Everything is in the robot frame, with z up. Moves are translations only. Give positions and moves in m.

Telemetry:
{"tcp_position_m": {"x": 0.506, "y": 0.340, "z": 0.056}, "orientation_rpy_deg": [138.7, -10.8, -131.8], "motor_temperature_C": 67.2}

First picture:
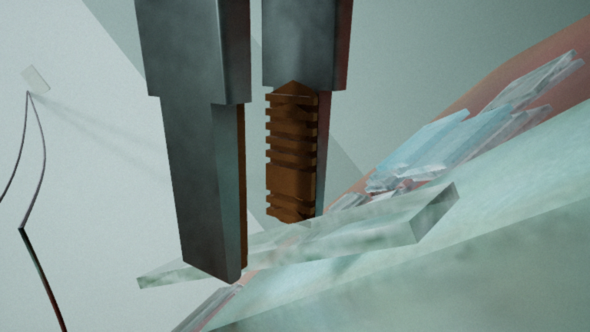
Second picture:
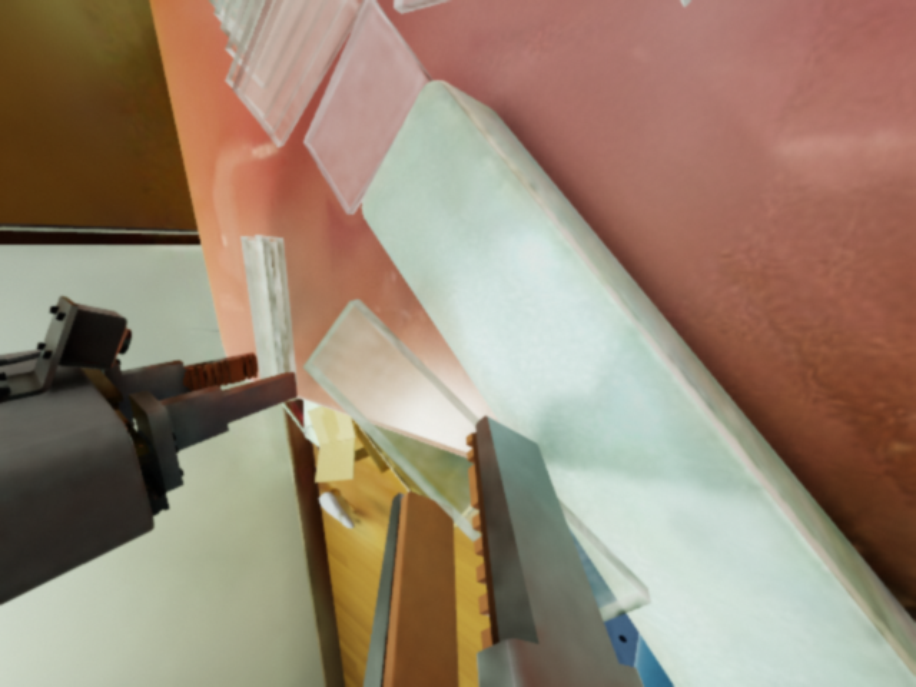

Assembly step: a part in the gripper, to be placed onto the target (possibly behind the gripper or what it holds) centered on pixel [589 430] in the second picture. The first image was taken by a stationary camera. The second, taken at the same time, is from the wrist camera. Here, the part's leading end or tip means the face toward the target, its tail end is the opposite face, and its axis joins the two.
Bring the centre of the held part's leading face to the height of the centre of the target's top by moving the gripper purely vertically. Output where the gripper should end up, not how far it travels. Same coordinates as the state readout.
{"x": 0.506, "y": 0.340, "z": 0.040}
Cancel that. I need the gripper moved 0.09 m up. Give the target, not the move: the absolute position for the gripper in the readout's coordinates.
{"x": 0.506, "y": 0.340, "z": 0.146}
